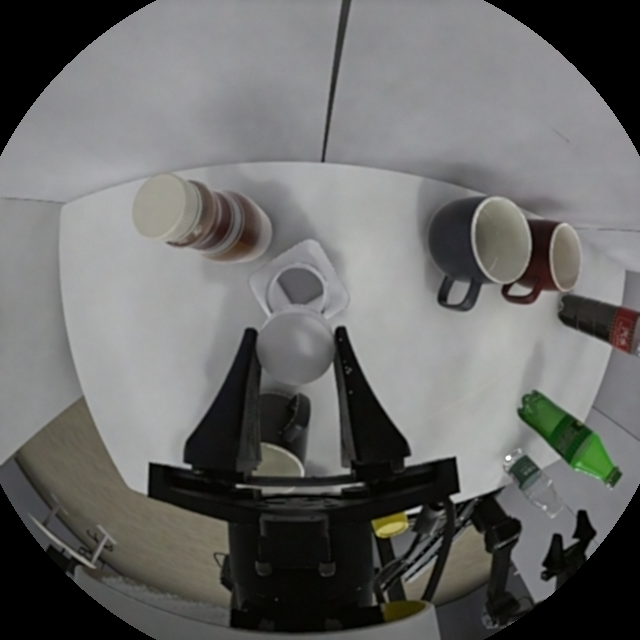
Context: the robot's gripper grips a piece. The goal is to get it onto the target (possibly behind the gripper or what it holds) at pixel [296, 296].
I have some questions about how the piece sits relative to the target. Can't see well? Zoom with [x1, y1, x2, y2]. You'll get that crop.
[200, 190, 450, 440]
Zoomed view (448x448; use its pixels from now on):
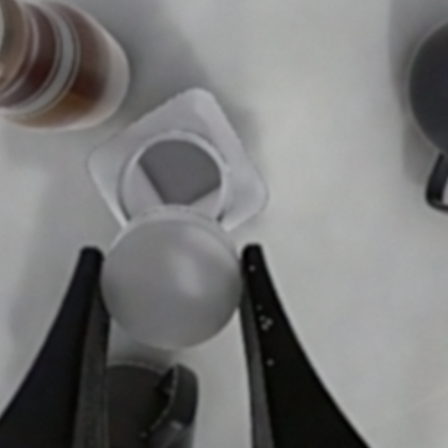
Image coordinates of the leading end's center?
[174, 268]
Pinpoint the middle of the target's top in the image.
[173, 190]
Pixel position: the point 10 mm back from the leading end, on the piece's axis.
[172, 280]
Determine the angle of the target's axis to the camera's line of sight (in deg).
9
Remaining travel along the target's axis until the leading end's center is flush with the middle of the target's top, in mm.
Unclear when looking along the axis: about 0 to 7 mm. A side view would help.
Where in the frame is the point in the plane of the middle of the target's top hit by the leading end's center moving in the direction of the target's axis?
[174, 264]
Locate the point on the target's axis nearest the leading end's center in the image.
[172, 192]
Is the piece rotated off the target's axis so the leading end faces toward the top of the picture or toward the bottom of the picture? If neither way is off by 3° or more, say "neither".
neither
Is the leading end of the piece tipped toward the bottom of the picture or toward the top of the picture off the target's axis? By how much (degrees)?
1° up
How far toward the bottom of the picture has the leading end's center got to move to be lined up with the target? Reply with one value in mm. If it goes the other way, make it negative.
-24.4
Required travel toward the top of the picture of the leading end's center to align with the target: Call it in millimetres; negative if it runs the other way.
24.4
